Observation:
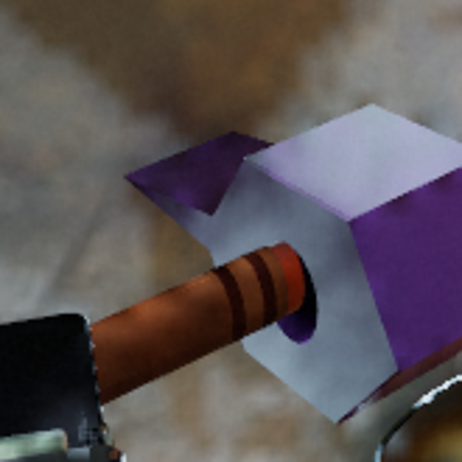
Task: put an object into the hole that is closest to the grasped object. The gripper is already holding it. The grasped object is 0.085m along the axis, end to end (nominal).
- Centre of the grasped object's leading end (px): [291, 274]
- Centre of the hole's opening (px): [290, 294]
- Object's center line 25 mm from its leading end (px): [135, 347]
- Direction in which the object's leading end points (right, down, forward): [0.89, -0.37, 0.28]
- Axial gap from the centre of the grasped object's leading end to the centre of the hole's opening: 6 mm
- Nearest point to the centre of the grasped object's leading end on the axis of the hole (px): [260, 309]
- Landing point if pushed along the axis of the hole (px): [322, 259]
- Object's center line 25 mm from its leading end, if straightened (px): [143, 347]
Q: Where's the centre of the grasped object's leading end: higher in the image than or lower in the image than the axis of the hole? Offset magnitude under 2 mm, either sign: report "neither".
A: Higher
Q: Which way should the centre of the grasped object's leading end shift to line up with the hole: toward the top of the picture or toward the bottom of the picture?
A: Down
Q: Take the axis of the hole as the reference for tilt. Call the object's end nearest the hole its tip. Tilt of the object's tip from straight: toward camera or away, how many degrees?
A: Toward, 7°
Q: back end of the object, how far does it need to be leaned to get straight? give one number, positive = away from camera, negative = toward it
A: -7°
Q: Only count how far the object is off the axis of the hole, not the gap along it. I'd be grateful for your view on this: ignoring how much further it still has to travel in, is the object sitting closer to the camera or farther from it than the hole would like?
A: closer
